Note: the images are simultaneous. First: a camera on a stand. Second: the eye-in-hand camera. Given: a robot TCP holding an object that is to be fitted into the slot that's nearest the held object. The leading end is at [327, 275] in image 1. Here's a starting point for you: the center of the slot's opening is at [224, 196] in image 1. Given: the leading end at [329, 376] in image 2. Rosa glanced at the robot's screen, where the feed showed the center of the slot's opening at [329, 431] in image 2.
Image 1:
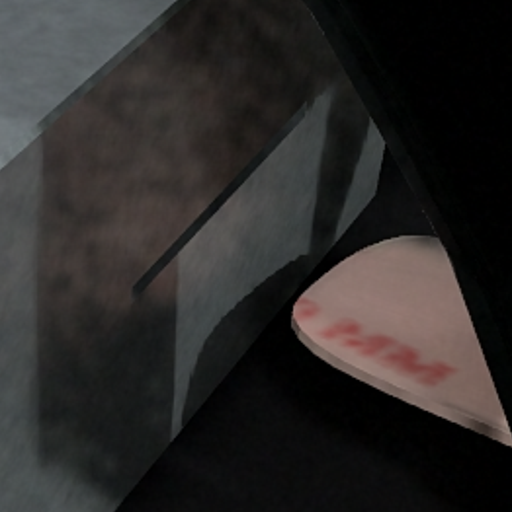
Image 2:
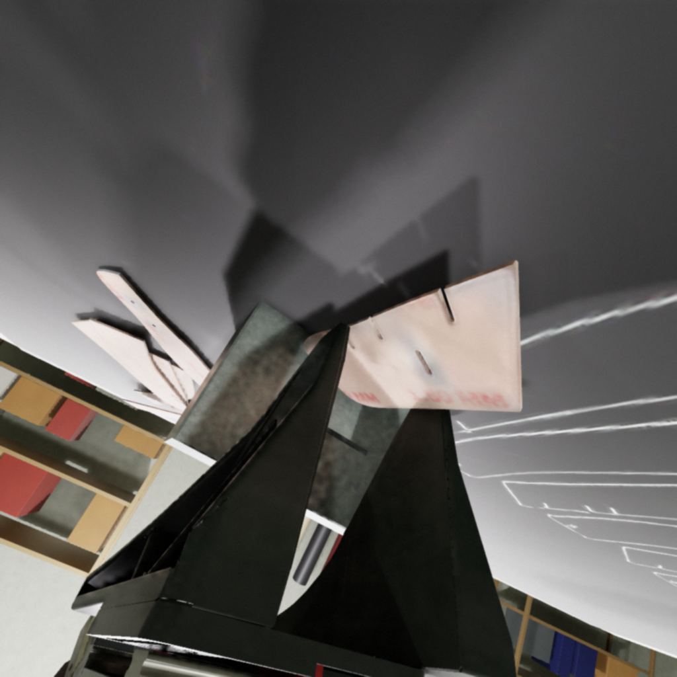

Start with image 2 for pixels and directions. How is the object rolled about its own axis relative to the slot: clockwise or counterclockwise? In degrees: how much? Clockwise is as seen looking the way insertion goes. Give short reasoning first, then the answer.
Across its leading end, its midline runs from [309, 356] to [348, 396]
Matched to the slot, that would run from [305, 360] to [352, 391]
So it's rolled about 12° clockwise
So: Clockwise, 12°
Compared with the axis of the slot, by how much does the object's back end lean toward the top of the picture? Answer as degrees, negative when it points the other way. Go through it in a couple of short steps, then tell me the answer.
Leading end at [329, 376]
50 mm back along its center line: [394, 360]
If it were straight, that would be at [392, 350]
The difference has a component of 10.1 px toward the bottom of the picture
At about 3.06 px/mm, that's 10.1 / 3.06 = 3.3 mm
Its back end leans asin(3.3 / 50) = 4° that way, so its leading end points toward the top of the picture
So: -4
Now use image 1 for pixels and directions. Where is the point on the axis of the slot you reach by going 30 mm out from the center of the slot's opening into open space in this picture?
[475, 285]
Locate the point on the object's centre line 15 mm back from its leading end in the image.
[440, 315]
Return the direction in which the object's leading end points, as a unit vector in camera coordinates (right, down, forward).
[-0.77, -0.36, 0.53]
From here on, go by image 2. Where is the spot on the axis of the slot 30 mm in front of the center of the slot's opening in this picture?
[362, 426]
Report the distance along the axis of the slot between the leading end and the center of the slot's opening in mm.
8.9 mm
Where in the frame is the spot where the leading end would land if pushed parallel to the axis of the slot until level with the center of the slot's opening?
[321, 379]
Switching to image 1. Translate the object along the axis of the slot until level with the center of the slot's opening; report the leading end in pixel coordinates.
[264, 252]
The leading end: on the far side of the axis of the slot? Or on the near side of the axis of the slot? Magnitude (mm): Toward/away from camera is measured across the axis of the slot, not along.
Far side, 22.6 mm
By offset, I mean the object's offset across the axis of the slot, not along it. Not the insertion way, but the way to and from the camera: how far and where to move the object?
22.6 mm closer to the camera
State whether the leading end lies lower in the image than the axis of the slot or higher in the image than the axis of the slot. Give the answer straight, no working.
Lower
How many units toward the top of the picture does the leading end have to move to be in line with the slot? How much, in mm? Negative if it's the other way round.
4.8
